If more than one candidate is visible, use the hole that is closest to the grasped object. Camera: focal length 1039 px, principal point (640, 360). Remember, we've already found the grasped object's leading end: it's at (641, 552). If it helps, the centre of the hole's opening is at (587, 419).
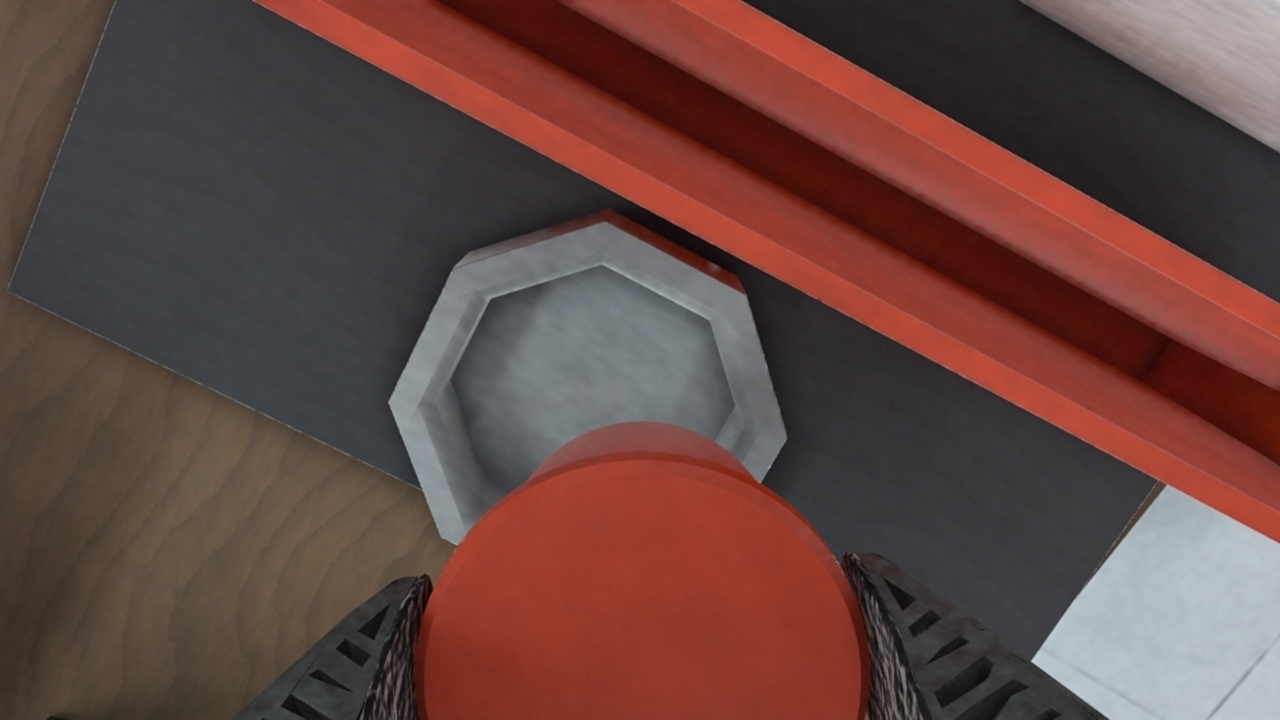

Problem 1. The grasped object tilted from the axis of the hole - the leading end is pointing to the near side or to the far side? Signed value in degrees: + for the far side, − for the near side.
6

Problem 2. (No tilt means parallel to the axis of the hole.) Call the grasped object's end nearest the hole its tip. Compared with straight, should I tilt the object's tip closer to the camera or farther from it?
Closer to the camera.

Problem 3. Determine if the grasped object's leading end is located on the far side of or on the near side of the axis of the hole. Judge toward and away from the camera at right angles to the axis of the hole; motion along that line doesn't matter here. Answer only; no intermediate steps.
far side

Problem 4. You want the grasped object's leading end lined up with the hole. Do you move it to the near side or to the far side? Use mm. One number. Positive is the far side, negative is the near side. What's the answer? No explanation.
-5.9

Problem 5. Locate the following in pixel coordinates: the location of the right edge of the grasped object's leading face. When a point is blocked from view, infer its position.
(776, 562)

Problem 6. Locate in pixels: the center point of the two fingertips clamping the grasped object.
(637, 574)

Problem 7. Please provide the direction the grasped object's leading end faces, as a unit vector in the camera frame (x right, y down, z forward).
[0.00, -0.16, 0.99]

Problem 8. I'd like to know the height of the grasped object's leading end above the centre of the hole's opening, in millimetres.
30.2 mm

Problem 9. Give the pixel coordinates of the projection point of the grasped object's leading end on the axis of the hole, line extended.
(574, 500)

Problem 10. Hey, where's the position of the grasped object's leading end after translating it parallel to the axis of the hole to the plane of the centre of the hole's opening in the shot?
(642, 462)

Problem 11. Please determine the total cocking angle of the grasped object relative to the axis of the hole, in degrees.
6°
